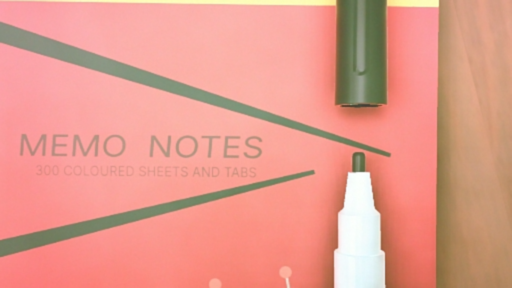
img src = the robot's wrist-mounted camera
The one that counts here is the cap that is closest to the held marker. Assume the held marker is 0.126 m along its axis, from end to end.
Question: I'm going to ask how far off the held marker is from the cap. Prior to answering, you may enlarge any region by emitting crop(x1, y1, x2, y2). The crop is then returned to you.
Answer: crop(260, 60, 450, 250)
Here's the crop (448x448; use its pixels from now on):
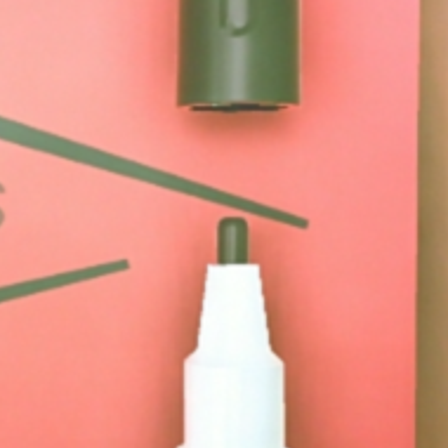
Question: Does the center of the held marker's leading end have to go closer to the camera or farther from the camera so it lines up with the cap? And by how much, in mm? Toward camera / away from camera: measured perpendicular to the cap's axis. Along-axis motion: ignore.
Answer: Hard to tell from this view: probably between 13.0 mm closer and 2.0 mm farther. A closer look or another angle would help.
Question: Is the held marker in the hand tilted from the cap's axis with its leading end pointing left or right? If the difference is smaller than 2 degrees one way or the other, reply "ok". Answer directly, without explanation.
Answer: ok
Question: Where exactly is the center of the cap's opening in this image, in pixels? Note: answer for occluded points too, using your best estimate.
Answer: (237, 108)
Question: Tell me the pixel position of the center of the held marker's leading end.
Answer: (232, 216)
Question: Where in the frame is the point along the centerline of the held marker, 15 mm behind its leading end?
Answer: (233, 337)
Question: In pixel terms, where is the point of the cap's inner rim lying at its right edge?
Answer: (289, 107)
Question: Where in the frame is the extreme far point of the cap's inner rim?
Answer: (237, 111)
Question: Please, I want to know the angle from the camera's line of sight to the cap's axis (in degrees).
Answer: 85
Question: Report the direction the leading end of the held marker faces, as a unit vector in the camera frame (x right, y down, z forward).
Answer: [0.00, -1.00, 0.01]
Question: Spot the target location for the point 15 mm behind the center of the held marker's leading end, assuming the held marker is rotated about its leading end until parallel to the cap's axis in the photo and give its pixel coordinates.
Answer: (232, 337)
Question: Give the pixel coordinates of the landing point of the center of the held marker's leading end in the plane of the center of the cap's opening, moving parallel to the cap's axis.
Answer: (233, 109)
